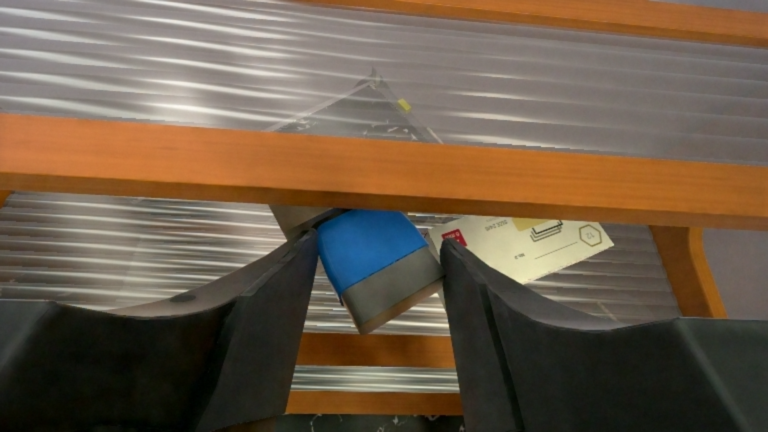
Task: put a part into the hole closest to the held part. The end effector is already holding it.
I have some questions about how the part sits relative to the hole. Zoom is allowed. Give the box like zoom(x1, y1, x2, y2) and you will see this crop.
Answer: zoom(260, 140, 450, 330)
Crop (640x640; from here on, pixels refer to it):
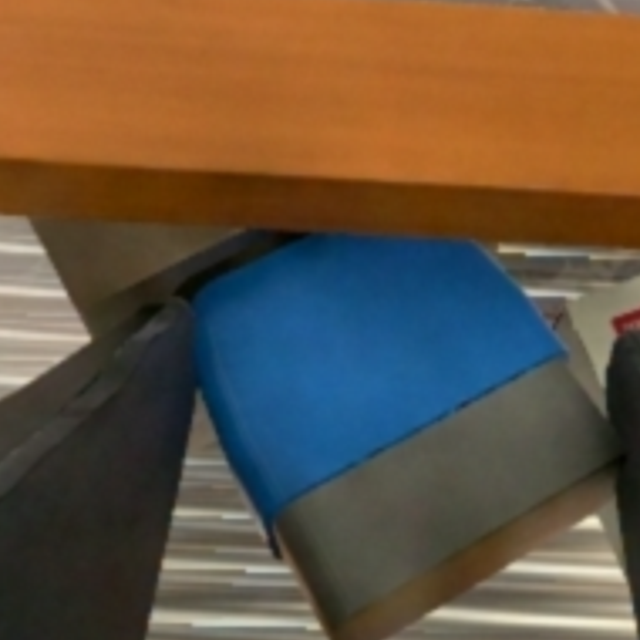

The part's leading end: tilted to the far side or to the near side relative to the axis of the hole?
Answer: far side
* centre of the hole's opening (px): (319, 244)
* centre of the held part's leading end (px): (303, 267)
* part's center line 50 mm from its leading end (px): (482, 550)
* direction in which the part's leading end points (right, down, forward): [-0.51, -0.72, 0.48]
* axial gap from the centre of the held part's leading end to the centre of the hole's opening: 2 mm
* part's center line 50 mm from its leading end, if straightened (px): (486, 559)
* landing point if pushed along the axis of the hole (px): (297, 258)
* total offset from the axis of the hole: 4 mm
